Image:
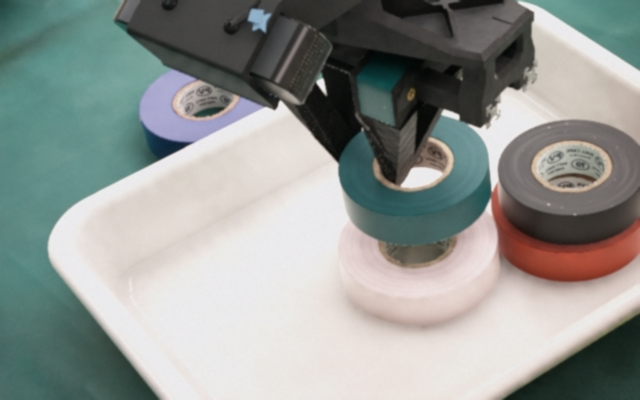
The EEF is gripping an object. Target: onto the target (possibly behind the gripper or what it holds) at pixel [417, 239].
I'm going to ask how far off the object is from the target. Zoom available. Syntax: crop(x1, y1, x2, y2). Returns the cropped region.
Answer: crop(310, 80, 620, 390)
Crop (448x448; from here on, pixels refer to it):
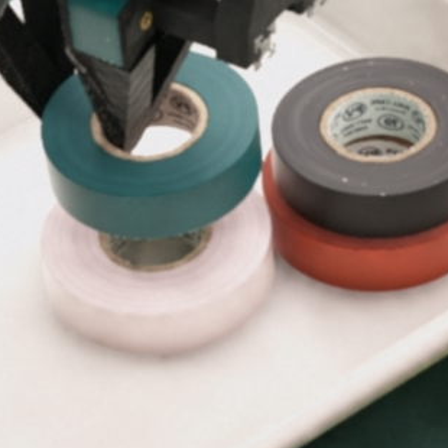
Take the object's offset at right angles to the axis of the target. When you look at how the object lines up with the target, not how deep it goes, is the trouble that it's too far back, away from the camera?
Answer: Yes
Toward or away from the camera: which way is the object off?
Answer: Away from the camera
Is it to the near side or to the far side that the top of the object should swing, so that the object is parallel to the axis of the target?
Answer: Far side
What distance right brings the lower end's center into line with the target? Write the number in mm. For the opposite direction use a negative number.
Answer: -2.5
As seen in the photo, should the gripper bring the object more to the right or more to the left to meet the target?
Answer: It should bring it more to the left.
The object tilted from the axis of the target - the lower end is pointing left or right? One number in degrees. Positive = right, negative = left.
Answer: 1
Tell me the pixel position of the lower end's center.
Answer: (154, 162)
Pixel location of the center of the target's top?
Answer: (154, 230)
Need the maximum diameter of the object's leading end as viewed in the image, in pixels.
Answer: 216 px
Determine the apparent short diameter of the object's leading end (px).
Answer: 148 px
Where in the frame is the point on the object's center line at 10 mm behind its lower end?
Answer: (151, 139)
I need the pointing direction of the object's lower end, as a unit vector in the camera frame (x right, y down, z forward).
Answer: [0.14, 0.71, 0.68]
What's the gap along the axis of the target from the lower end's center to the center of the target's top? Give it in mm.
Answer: 20.4 mm
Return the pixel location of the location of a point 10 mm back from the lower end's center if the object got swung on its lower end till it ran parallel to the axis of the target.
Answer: (152, 138)
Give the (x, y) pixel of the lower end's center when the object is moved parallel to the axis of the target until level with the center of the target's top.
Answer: (159, 208)
